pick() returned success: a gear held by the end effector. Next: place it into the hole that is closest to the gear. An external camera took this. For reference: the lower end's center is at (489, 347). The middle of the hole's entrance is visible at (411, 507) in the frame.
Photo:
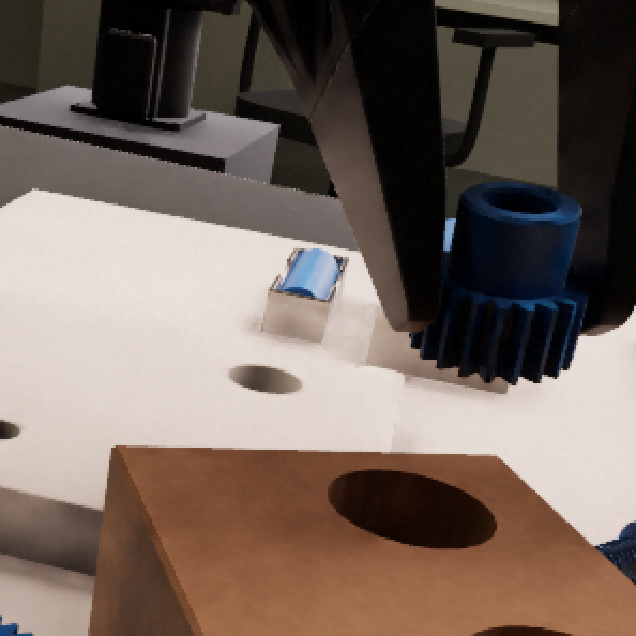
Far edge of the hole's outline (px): (421, 475)
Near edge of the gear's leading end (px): (482, 382)
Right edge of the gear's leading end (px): (572, 362)
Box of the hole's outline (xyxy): [327, 469, 496, 549]
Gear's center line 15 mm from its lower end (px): (512, 242)
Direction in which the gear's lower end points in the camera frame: [-0.04, 0.82, 0.57]
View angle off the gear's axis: 66 degrees
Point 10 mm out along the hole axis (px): (427, 443)
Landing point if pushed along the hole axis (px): (447, 502)

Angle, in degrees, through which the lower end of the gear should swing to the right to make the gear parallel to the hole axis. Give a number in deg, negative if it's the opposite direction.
-3

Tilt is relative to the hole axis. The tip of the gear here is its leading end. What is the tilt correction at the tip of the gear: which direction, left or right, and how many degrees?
Left, 3°

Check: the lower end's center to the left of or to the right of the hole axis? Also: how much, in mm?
4.7 mm right

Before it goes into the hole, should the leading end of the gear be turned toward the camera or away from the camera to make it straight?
toward

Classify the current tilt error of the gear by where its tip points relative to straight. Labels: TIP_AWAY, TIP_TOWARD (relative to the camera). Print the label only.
TIP_AWAY

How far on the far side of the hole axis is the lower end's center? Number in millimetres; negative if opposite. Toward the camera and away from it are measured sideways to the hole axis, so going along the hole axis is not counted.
4.7
